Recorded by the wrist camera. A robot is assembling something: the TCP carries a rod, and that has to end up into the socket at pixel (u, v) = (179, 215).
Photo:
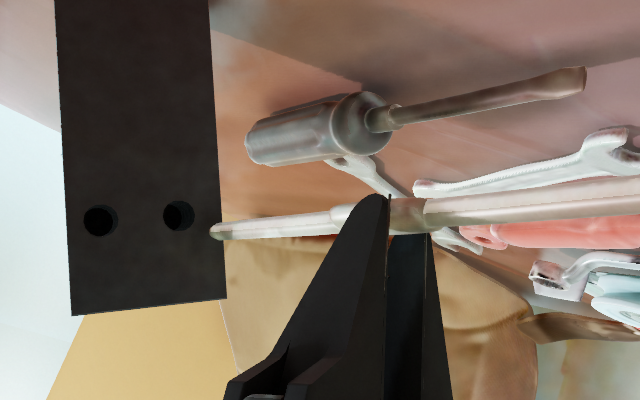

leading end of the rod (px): (213, 232)
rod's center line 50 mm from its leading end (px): (326, 222)
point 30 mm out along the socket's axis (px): (202, 211)
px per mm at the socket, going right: 3.9
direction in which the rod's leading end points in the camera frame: [-0.58, 0.08, 0.81]
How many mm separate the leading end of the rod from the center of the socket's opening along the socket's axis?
Can't tell exactly when looking along the axis: about 0 to 11 mm. A look from the side would settle it.
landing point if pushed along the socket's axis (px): (212, 232)
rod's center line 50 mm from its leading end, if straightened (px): (271, 230)
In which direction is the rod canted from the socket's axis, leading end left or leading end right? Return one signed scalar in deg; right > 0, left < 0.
-13
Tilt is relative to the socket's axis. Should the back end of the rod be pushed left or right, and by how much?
Left, 13°
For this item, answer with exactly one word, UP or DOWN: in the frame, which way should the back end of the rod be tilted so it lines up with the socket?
DOWN
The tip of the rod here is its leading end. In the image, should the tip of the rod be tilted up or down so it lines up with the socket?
up
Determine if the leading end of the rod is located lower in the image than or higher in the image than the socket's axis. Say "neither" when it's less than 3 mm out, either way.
lower
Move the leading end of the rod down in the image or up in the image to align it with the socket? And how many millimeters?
up, 4.2 mm
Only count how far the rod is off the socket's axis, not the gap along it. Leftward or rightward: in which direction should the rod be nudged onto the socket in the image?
Leftward
